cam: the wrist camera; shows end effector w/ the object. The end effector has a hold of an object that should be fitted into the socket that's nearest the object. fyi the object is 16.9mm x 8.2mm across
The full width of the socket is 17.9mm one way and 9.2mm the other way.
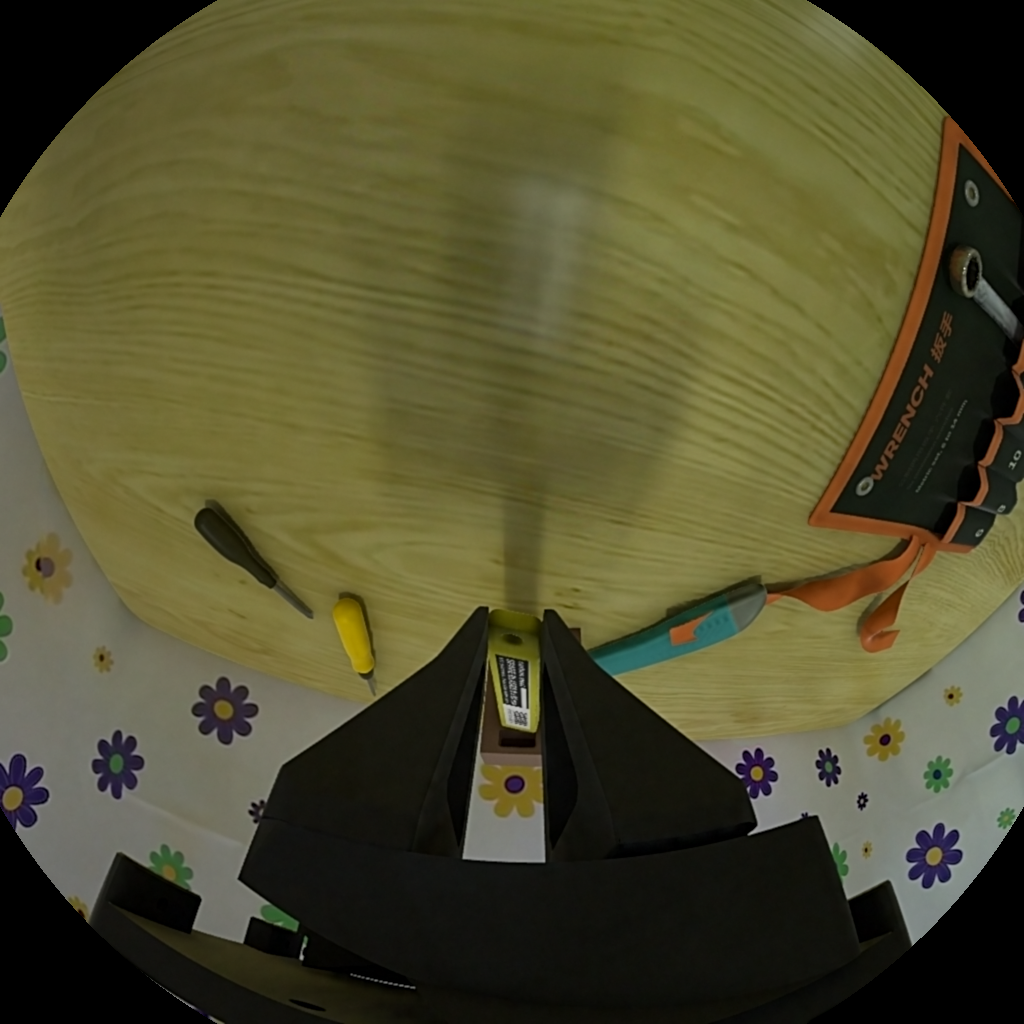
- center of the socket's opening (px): (517,738)
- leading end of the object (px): (520,722)
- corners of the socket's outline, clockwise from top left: (499,729), (536,730), (535,747), (498,746)
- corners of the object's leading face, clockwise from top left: (505,711), (539,718), (535,733), (501,725)
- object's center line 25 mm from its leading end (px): (519,707)
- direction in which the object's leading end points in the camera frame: [0.03, 0.71, 0.71]
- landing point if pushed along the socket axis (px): (520,724)
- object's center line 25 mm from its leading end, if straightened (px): (518,703)
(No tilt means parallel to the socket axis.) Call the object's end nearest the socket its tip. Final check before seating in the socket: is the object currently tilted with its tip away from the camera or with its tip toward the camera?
It is tilted with its tip 4° away from the camera.
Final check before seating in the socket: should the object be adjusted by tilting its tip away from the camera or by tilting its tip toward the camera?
It should be adjusted by tilting its tip 4° toward the camera.
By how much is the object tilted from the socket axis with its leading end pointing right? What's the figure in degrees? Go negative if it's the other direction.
0
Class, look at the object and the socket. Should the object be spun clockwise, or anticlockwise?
anticlockwise
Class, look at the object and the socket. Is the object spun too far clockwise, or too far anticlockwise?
clockwise
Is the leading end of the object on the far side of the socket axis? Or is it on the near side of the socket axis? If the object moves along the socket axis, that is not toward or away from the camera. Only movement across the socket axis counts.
far side
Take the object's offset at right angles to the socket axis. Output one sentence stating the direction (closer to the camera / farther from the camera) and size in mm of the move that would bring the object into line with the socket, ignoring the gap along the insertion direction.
Move it 8 mm closer to the camera.
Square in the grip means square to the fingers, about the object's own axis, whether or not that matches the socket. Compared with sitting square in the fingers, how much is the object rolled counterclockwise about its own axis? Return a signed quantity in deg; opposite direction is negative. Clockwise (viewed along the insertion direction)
-12
